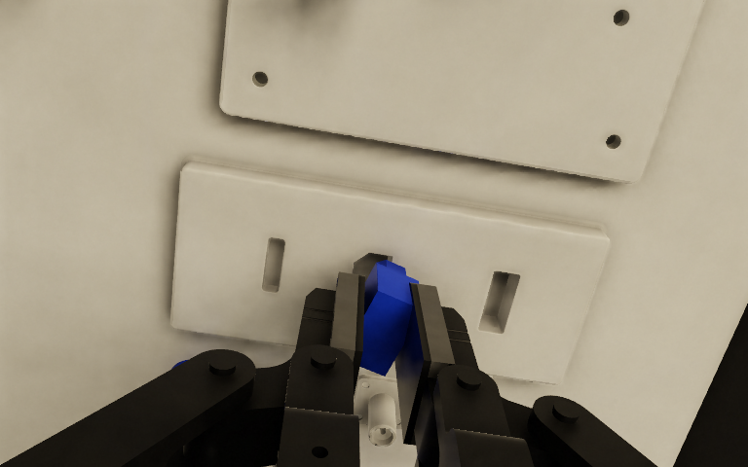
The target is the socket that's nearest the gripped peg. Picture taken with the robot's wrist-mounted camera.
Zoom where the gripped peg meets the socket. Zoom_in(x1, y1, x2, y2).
zoom_in(320, 210, 470, 360)
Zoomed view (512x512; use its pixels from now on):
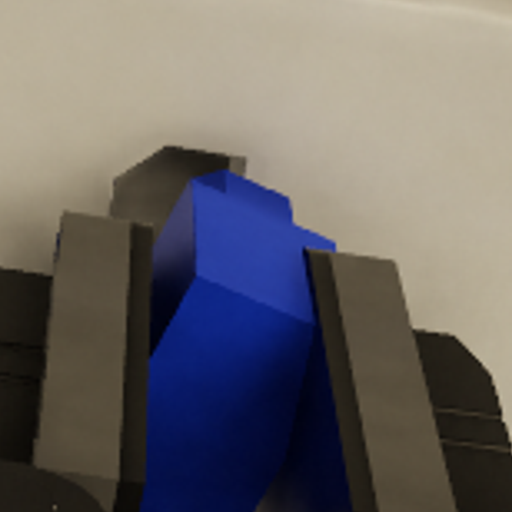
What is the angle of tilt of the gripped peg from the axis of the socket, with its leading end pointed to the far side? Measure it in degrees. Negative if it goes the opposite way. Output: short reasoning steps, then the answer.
If it were straight, the gripped peg would be seen about 28° from end-on
It's seen about 27° from end-on
Its back end leans 28 - 27 = 1° to the near side, so its leading end points to the far side
So: +1
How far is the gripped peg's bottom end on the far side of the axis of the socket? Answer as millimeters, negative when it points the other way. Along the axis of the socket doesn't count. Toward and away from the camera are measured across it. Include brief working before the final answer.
Leading end at (200, 261), socket at (164, 250)
Gap along the axis ≈ 1.0 mm
Pushed straight in, it lands at (200, 255)
Its miss has a component of 5.3 px to the far side
Scale that way ≈ 10.84 px/mm
Offset = 5.3 / 10.84 = 0.5 mm
So: +0.5
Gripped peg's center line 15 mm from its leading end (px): (205, 353)
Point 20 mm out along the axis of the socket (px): (163, 377)
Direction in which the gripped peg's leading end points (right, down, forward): [-0.02, -0.39, 0.92]
